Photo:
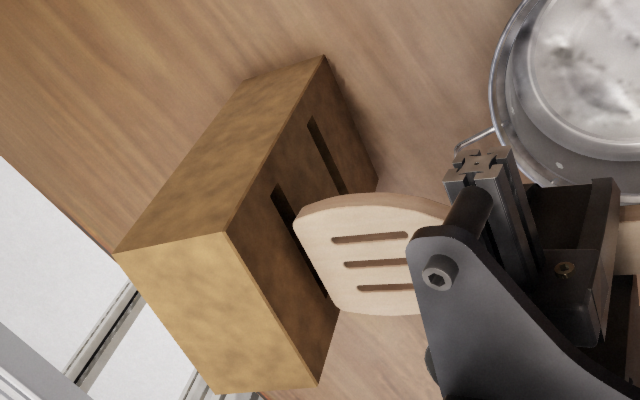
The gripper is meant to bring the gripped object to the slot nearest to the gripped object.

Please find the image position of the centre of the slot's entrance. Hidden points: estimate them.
(302, 242)
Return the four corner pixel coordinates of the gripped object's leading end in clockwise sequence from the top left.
(298, 208), (343, 294), (335, 309), (288, 222)
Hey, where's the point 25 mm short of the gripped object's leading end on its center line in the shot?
(388, 255)
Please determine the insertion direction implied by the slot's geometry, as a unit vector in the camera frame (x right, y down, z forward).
[-0.89, 0.19, 0.42]
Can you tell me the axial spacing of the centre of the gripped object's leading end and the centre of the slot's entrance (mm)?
5.2
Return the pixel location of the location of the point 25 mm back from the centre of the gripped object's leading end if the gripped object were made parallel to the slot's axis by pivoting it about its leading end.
(391, 247)
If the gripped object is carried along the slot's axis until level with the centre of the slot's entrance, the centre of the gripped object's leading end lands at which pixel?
(302, 263)
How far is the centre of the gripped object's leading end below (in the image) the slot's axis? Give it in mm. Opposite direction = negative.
+6.4
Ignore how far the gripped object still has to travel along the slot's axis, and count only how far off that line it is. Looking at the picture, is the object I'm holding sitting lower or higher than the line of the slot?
lower
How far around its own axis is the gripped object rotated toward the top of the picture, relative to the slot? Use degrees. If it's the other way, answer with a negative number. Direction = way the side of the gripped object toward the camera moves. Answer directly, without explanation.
+1
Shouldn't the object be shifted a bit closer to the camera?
No
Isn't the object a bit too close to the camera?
Yes
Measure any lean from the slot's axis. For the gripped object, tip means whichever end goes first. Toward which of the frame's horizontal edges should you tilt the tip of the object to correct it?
Toward the bottom edge
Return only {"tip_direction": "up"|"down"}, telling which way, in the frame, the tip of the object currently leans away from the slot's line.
{"tip_direction": "up"}
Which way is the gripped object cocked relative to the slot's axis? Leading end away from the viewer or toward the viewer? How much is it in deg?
7° away
